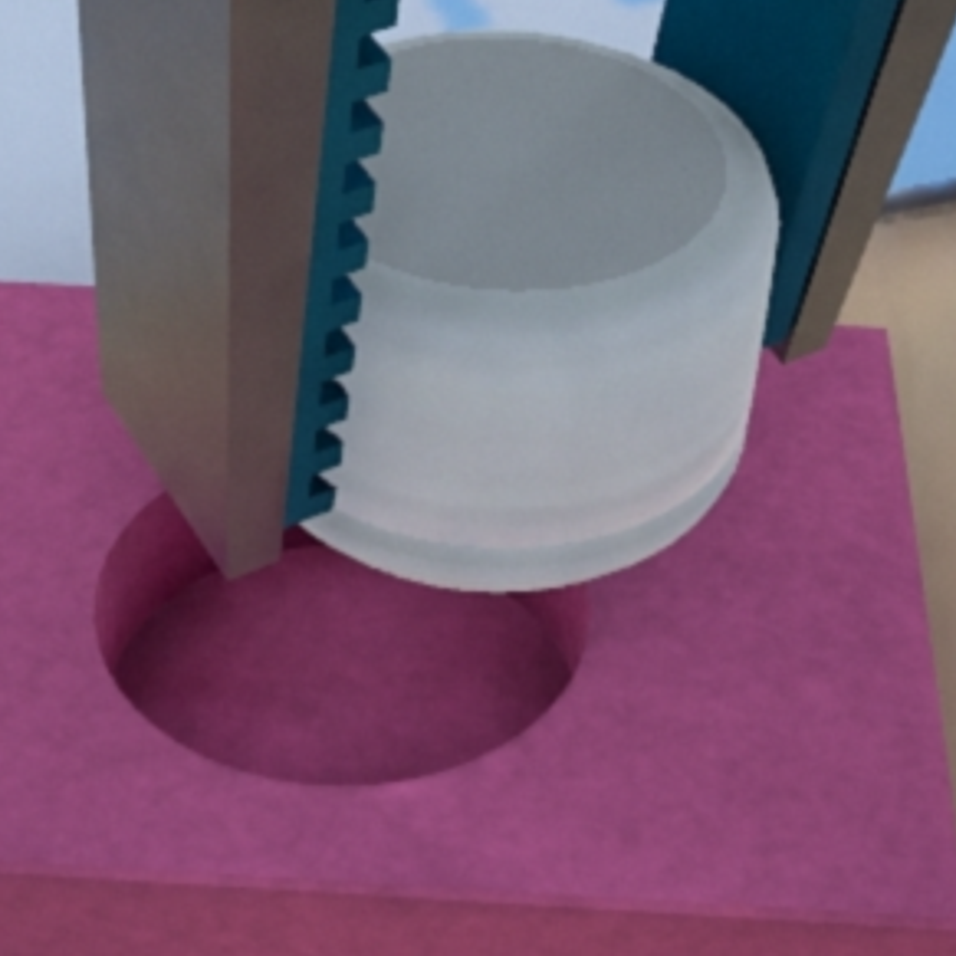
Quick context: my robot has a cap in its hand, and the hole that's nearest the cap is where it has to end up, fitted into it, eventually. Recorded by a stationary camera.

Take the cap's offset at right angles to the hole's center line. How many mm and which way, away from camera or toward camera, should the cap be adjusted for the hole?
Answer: 1 mm away from the camera.

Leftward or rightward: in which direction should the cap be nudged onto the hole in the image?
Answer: Leftward
